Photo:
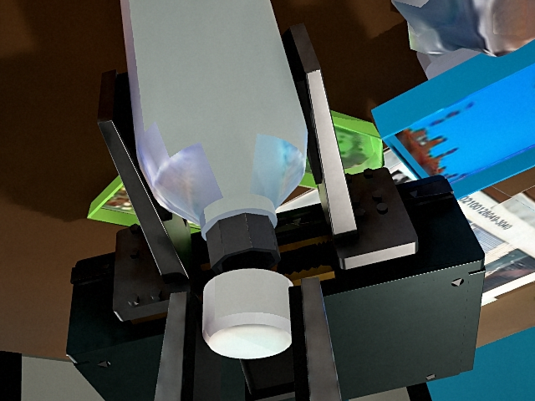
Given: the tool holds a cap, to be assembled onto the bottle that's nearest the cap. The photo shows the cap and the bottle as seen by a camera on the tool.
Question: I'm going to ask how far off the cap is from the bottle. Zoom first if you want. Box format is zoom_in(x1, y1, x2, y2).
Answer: zoom_in(190, 220, 330, 360)
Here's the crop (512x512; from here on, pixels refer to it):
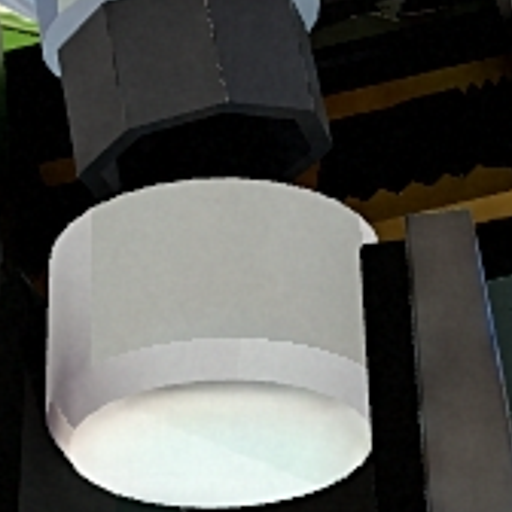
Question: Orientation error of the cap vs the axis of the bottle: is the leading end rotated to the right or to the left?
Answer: Right
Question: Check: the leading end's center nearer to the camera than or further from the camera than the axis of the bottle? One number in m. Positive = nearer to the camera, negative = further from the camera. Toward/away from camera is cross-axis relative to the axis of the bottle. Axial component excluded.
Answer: -0.0048
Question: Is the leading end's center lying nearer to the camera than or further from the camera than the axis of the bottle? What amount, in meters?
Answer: Further, 0.0048 m
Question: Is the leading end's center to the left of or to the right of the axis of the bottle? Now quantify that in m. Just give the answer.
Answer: Left, 0.0007 m
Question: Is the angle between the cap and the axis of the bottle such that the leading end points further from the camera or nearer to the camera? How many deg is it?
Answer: Further, 8°
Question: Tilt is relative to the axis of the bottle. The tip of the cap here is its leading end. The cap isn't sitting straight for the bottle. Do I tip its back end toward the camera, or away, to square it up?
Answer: Away
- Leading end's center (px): (216,263)
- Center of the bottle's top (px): (207,161)
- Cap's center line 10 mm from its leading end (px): (219,403)
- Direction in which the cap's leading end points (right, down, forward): [-0.04, -0.79, 0.61]
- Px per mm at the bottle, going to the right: 15.3
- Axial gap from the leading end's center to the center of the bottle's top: 0.0052 m
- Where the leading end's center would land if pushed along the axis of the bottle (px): (202,192)
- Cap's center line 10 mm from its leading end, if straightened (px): (243,408)
